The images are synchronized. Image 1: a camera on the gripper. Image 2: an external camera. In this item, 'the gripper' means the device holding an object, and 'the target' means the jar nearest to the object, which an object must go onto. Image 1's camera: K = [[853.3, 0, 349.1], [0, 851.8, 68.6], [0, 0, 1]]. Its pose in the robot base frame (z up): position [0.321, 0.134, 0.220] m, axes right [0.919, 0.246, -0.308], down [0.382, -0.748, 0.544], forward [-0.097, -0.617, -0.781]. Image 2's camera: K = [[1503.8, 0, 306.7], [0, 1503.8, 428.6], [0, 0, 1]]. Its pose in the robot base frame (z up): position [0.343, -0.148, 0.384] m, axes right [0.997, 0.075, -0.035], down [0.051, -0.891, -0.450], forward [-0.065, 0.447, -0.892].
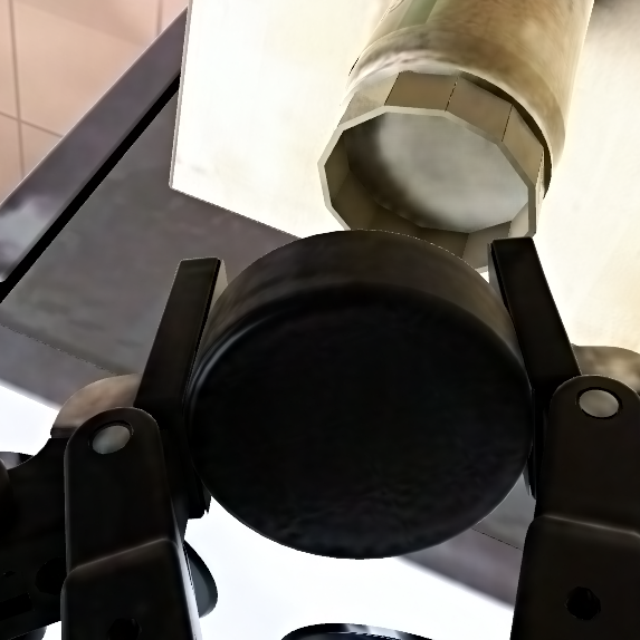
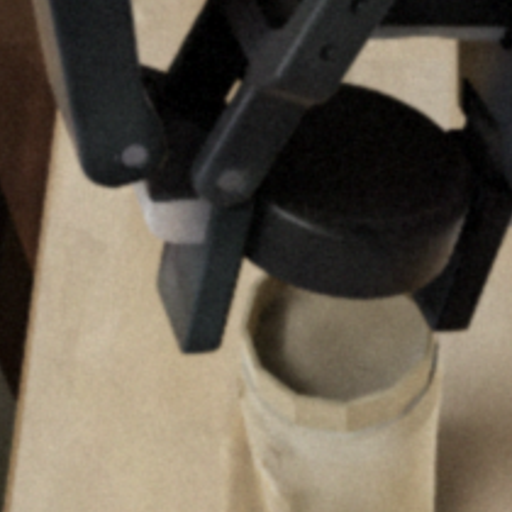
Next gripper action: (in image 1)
Swing the object's back end 13.6° to the left and 18.1° further from the camera, pivoting on its leading end. Then push it straight on.
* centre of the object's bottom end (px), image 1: (359, 363)
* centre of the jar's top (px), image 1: (423, 197)
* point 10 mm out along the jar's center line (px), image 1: (410, 234)
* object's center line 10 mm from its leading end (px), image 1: (359, 410)
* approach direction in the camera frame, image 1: [0.31, -0.54, 0.78]
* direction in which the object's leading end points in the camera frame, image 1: [0.01, -0.35, 0.94]
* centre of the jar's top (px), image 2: (338, 321)
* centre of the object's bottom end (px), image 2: (332, 216)
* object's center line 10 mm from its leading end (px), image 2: (343, 175)
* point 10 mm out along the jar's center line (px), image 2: (337, 297)
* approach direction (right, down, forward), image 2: [0.03, 0.45, 0.89]
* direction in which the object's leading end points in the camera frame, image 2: [-0.21, 0.69, 0.70]
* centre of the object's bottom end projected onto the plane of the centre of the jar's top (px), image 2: (335, 319)
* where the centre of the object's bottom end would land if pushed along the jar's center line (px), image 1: (420, 195)
